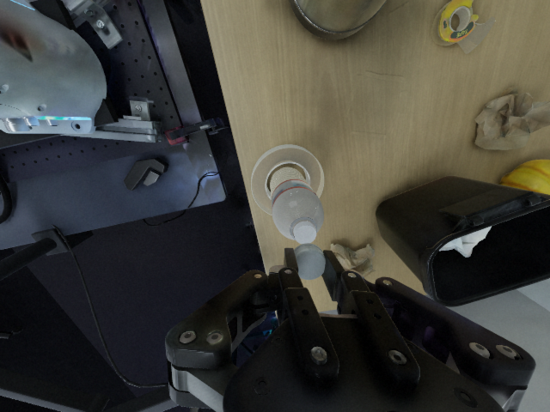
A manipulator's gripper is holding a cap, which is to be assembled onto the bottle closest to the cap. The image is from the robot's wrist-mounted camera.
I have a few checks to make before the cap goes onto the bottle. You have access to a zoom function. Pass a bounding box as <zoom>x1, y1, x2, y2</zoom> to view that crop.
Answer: <zoom>240, 190, 340, 290</zoom>
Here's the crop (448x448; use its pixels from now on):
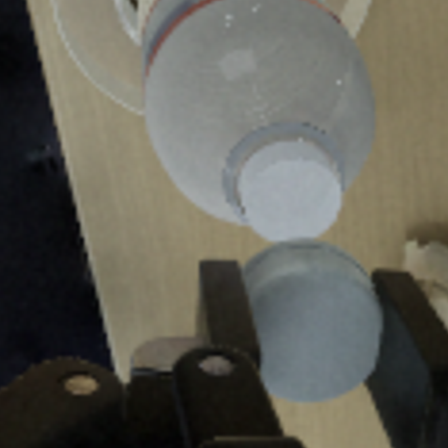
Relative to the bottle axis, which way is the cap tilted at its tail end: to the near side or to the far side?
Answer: Near side
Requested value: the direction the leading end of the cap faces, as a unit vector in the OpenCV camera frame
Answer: [0.01, -0.22, 0.97]
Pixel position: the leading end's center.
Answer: (301, 307)
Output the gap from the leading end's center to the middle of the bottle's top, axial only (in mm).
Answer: 34.2 mm
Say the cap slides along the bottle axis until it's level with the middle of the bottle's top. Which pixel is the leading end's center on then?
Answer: (271, 211)
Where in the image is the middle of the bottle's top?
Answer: (292, 202)
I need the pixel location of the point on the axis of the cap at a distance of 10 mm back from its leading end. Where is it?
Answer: (309, 334)
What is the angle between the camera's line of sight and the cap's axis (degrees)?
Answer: 29°
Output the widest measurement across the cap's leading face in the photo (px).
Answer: 149 px
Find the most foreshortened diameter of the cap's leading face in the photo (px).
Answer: 135 px
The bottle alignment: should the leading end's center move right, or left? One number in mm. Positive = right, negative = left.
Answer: +5.2
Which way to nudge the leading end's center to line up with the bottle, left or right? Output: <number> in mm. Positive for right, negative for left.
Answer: +5.2
